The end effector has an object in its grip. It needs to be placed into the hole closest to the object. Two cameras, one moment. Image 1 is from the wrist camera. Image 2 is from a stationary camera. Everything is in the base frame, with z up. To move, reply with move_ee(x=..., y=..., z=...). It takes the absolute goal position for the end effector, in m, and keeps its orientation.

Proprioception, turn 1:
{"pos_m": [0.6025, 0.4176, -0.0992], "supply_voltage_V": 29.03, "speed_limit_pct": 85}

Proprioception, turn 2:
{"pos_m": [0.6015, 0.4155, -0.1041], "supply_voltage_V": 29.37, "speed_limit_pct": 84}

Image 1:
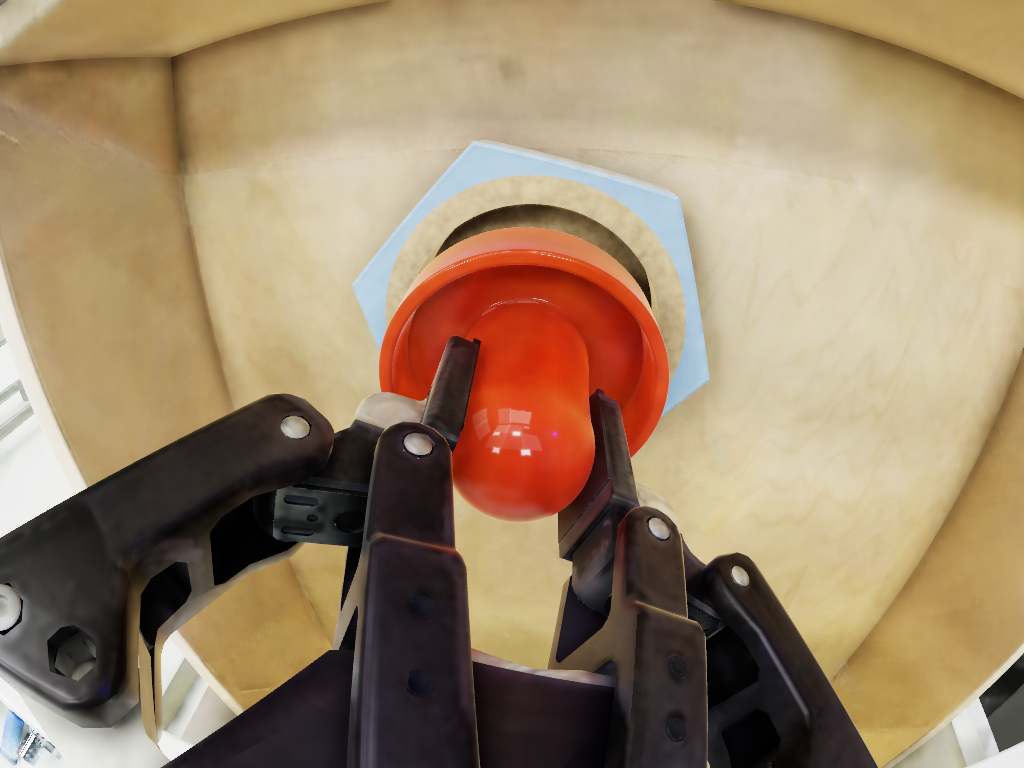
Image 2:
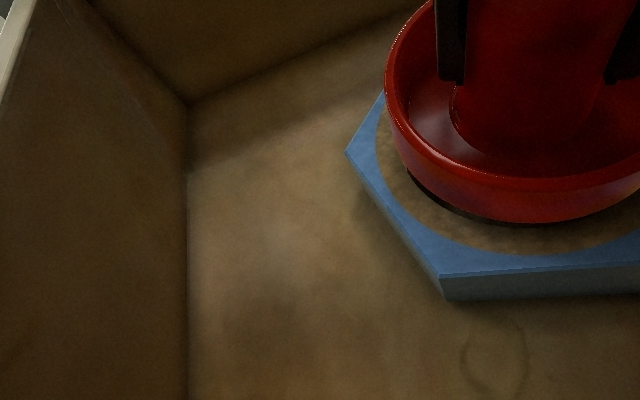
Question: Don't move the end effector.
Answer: move_ee(x=0.6015, y=0.4155, z=-0.1041)
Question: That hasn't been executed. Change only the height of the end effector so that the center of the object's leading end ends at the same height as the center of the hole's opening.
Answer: move_ee(x=0.6015, y=0.4155, z=-0.1137)
